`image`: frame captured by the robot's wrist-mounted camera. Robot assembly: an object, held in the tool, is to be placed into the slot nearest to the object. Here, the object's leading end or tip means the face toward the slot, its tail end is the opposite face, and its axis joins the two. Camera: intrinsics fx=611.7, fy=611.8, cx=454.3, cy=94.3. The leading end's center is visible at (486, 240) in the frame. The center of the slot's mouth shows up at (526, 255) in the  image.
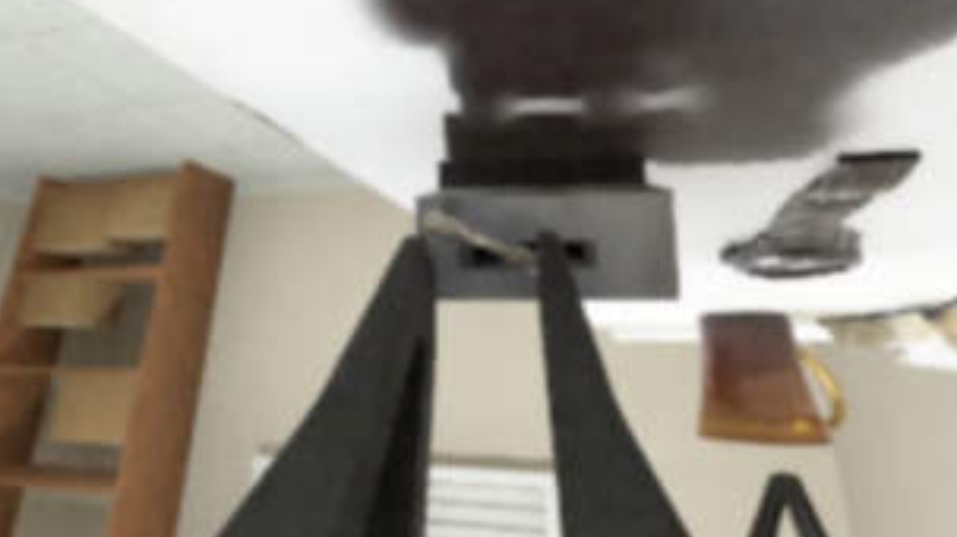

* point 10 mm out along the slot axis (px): (525, 264)
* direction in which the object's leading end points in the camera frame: [0.14, 0.21, 0.97]
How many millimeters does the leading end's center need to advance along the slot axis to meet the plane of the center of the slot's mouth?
Can't tell exactly from nearly end-on: probably 0 to 7 mm. A look from the side would help.
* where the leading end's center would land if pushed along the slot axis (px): (487, 237)
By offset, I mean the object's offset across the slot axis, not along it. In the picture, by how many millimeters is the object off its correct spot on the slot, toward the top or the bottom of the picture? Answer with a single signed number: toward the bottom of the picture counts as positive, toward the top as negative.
-3 mm
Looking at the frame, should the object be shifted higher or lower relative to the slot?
Lower
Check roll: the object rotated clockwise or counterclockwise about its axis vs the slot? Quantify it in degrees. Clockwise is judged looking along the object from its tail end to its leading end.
clockwise, 23°
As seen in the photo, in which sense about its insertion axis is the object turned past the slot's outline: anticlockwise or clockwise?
clockwise
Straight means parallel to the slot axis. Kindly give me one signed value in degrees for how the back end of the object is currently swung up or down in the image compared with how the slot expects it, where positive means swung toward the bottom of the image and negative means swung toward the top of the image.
-6°
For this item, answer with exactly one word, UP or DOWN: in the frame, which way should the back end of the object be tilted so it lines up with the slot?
DOWN
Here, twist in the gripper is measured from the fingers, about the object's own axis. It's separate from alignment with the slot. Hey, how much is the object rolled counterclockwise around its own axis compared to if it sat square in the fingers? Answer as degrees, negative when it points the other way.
-23
